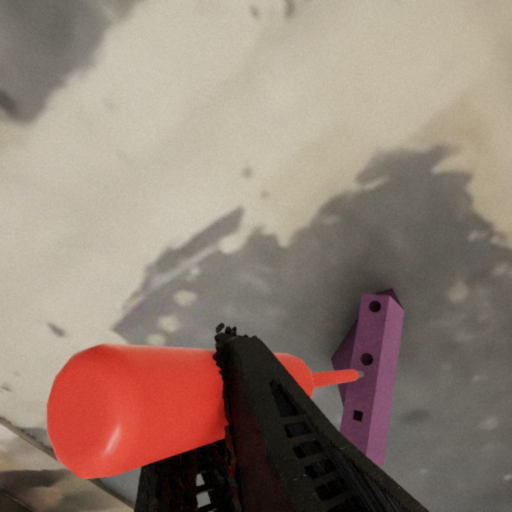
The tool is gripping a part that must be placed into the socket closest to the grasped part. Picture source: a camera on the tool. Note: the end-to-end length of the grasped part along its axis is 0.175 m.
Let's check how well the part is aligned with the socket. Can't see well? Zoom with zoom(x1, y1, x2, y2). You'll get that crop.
zoom(310, 320, 410, 420)
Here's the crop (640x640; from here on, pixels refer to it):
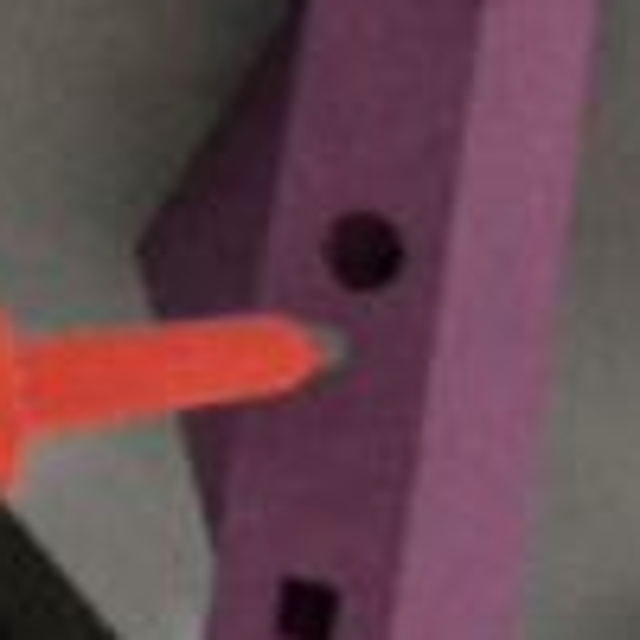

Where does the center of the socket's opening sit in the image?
(362, 251)

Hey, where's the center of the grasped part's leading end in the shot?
(328, 345)

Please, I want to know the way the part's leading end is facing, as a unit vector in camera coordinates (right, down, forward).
[0.50, 0.19, 0.84]

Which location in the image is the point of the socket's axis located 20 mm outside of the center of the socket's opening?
(287, 212)

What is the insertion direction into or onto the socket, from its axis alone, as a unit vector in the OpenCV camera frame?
[0.52, 0.35, 0.78]

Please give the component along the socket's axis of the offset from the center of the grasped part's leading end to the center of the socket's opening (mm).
16.7 mm

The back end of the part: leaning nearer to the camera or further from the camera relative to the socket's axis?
nearer

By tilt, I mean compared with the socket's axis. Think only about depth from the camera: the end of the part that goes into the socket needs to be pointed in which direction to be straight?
Toward the camera

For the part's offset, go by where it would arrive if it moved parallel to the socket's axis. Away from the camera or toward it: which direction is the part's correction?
Away from the camera.

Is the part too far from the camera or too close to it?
Too close to the camera, by 6.3 mm.

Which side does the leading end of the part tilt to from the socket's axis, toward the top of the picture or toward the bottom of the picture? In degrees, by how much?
up, 8.4 degrees

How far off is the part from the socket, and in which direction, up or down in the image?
8.5 mm down

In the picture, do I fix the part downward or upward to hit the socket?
Fix it upward in the picture.
